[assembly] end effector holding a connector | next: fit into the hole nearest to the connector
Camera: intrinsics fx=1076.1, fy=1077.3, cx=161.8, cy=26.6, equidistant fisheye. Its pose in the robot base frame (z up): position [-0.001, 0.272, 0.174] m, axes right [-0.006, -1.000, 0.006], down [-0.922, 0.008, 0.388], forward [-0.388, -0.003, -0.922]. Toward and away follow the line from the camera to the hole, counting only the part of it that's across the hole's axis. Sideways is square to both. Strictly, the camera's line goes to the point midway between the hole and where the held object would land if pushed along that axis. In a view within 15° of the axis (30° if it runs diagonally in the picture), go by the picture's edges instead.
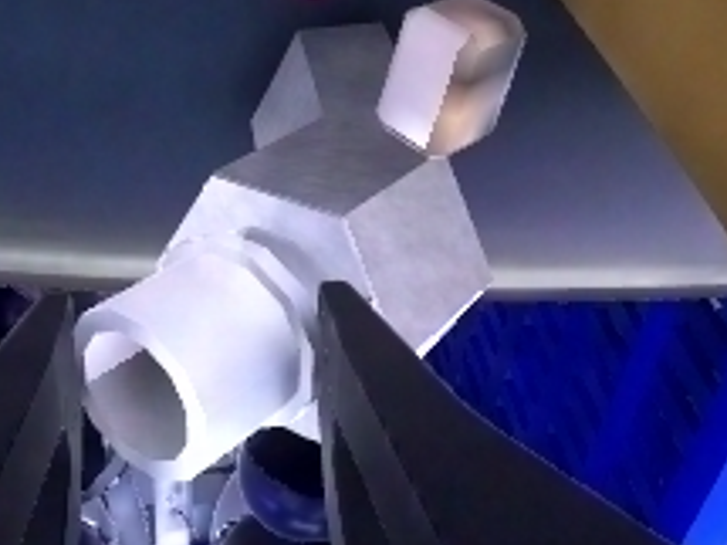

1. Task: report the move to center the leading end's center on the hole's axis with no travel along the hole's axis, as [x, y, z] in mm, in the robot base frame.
[-10.1, 6.5, -4.6]

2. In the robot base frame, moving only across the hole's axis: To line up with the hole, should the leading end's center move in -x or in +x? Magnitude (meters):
0.0101 m -x

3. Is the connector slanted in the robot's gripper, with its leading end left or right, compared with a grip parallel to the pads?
right

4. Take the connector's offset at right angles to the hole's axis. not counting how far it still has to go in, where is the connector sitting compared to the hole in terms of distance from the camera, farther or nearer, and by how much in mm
nearer, 12.9 mm

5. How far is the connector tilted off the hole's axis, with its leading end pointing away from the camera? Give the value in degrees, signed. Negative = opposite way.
-4

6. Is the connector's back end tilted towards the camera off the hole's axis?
no

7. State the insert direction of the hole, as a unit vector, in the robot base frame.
[-0.09, -0.66, -0.74]

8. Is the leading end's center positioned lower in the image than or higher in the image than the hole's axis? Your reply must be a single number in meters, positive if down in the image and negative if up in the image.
-0.0003

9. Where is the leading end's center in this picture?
[244, 327]

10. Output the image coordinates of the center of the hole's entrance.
[267, 313]

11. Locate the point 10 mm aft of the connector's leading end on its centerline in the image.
[182, 367]

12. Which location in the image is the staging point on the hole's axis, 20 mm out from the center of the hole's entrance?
[168, 379]

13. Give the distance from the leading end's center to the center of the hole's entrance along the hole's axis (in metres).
0.0170

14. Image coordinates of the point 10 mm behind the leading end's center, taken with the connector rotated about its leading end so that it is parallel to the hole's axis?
[186, 365]

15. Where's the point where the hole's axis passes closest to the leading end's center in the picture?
[184, 369]

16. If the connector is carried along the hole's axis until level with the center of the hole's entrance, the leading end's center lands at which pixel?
[327, 270]

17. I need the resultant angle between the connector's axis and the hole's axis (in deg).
4
